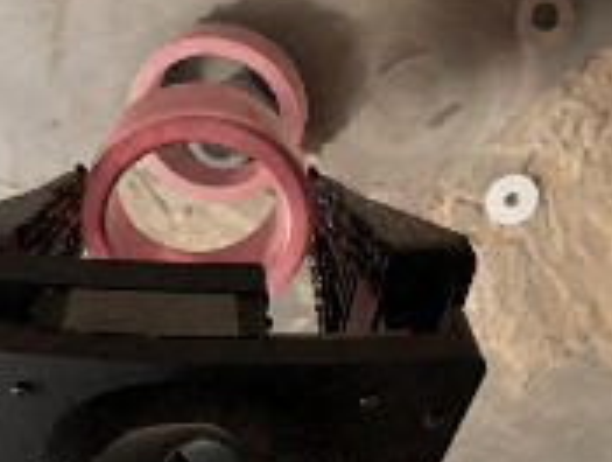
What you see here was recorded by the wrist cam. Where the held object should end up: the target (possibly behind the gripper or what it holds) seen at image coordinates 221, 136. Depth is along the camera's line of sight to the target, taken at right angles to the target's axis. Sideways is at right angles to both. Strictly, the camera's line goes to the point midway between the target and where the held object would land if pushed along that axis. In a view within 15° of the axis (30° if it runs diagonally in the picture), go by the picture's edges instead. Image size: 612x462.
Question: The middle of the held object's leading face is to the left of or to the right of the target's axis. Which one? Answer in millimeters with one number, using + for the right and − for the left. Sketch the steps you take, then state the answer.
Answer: Leading end at (197, 181), target at (221, 136)
Gap along the axis ≈ 38.2 mm
Pushed straight on, it lands at (222, 137)
Its miss has a component of 1.6 px to the right
Scale that way ≈ 2.61 px/mm
Offset = 1.6 / 2.61 = 0.6 mm
=> 0.6
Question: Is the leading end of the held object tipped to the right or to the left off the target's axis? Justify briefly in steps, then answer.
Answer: Leading end at (197, 181)
20 mm back along its center line: (197, 211)
If it were straight, that would be at (181, 211)
The difference has a component of 14.4 px to the right
At about 3.29 px/mm, that's 14.4 / 3.29 = 4.4 mm
Its rear end leans asin(4.4 / 20) = 13° that way, so its leading end points to the left
=> left
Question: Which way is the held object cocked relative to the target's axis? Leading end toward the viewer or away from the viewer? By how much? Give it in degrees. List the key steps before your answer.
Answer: Leading end at (197, 181)
20 mm back along its center line: (197, 211)
If it were straight, that would be at (181, 211)
The difference has a component of 6.1 px toward the viewer
At about 2.75 px/mm, that's 6.1 / 2.75 = 2.2 mm
Its rear end leans asin(2.2 / 20) = 6° that way, so its leading end points away from the viewer
=> away, 6 deg
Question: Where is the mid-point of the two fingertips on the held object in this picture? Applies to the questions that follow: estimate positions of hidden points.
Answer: (197, 188)
